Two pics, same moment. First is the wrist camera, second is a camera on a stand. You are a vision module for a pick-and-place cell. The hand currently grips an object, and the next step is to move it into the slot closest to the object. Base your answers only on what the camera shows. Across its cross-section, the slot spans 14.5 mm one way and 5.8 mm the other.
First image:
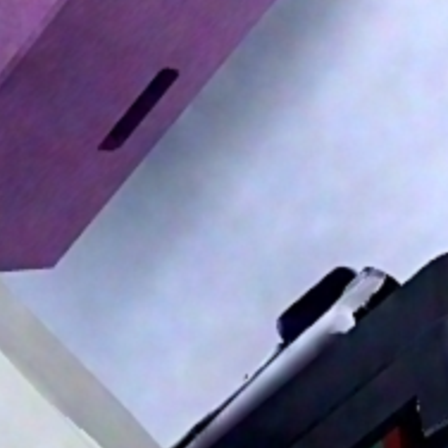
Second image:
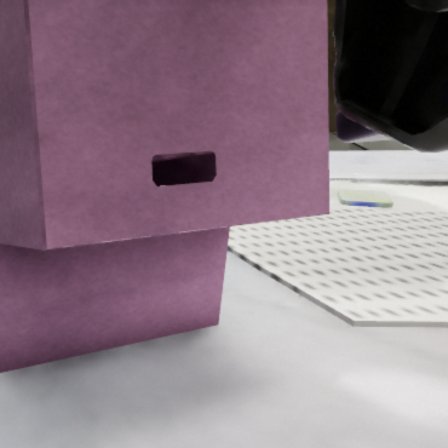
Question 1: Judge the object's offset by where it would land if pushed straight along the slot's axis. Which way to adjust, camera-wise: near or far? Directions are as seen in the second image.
Near.
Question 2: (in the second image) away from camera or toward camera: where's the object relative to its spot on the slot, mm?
away from camera, 1 mm
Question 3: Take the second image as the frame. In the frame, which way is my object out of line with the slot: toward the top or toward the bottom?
top
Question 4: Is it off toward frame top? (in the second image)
Yes
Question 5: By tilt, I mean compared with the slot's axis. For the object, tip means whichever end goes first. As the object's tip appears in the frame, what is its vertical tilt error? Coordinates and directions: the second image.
Tip tilted down
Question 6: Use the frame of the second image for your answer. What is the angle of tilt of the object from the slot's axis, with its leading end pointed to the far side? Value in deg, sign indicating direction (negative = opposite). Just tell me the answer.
7
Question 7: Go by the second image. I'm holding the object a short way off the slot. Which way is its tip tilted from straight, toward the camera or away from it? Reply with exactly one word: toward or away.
away
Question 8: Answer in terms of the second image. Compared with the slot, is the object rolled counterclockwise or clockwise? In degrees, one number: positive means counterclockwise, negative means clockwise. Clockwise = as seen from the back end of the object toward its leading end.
-1
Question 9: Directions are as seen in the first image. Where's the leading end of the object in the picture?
[311, 291]
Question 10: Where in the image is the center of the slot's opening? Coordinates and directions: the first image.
[139, 110]
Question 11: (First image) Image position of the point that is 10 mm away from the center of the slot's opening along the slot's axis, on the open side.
[189, 162]
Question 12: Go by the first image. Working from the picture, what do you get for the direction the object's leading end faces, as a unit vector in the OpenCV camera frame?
[-0.54, -0.78, 0.31]
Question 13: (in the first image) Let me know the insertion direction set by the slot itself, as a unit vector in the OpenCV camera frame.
[-0.67, -0.70, 0.23]
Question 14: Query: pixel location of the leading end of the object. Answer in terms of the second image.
[370, 126]
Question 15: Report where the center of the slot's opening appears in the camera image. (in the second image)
[184, 168]
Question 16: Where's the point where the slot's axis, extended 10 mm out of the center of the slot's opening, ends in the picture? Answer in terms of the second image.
[224, 163]
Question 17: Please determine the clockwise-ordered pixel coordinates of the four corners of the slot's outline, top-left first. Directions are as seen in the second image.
[151, 155], [215, 150], [216, 181], [153, 186]
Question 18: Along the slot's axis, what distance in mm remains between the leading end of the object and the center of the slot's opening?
34 mm
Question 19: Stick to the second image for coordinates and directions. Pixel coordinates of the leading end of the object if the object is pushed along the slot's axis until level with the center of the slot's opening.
[187, 156]
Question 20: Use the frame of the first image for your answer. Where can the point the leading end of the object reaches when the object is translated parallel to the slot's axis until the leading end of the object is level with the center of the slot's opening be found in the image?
[134, 105]
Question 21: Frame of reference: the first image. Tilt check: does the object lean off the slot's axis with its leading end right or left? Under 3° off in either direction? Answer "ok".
right
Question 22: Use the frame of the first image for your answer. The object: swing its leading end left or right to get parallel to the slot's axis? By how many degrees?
9° left
